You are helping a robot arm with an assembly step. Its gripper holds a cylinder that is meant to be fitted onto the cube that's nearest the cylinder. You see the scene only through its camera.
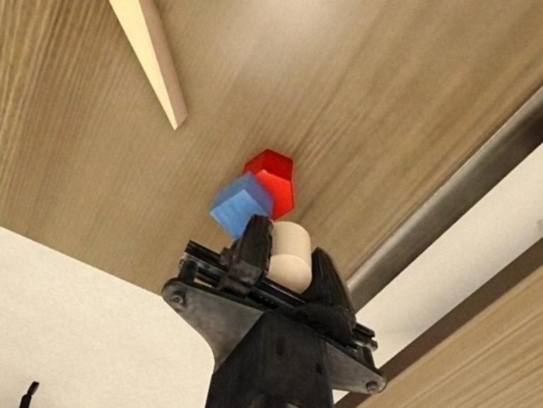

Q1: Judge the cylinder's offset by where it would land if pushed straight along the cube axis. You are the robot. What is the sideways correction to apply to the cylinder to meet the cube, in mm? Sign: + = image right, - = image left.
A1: -29.2 mm
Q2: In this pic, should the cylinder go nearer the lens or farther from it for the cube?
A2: Farther
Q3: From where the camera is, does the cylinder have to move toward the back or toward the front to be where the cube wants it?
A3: back
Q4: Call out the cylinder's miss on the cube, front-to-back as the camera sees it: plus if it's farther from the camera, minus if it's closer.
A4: -6.1 mm
